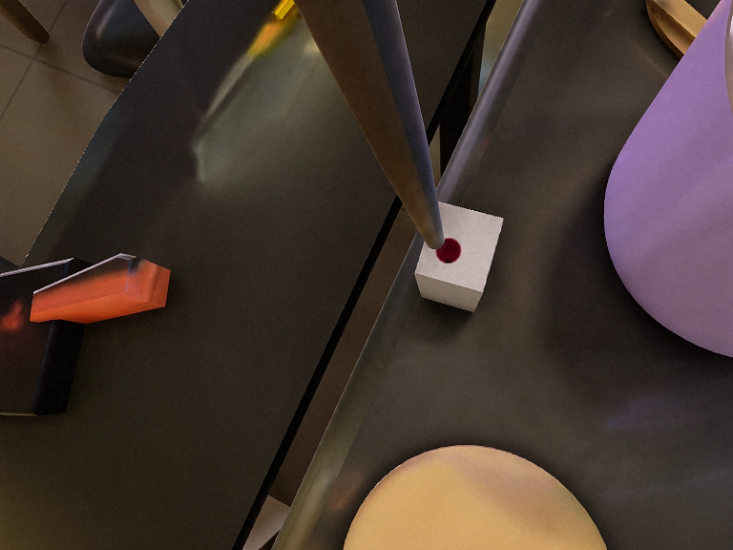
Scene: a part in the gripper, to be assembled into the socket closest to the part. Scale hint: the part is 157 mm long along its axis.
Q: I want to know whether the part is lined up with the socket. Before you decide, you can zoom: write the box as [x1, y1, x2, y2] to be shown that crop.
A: [380, 190, 510, 320]
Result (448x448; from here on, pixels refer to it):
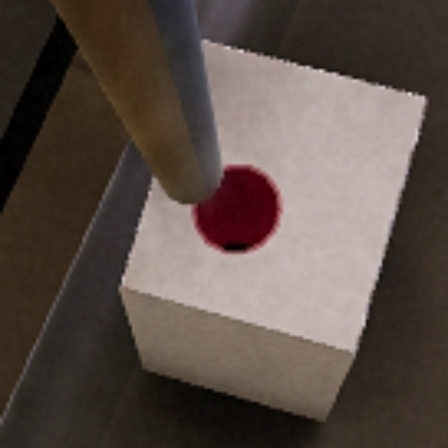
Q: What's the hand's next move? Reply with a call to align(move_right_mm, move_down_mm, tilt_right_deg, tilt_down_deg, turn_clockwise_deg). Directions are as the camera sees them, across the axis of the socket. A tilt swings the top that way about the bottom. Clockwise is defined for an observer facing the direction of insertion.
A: align(2.9, -3.2, 4, 0, 0)
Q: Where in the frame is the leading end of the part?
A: (192, 176)
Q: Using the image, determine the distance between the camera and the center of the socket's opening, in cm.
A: 13.8 cm
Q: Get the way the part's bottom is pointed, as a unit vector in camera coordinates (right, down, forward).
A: [0.21, 0.17, 0.96]
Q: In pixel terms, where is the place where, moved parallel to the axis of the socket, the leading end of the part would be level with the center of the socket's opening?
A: (197, 253)
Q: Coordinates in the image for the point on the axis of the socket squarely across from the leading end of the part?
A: (239, 123)
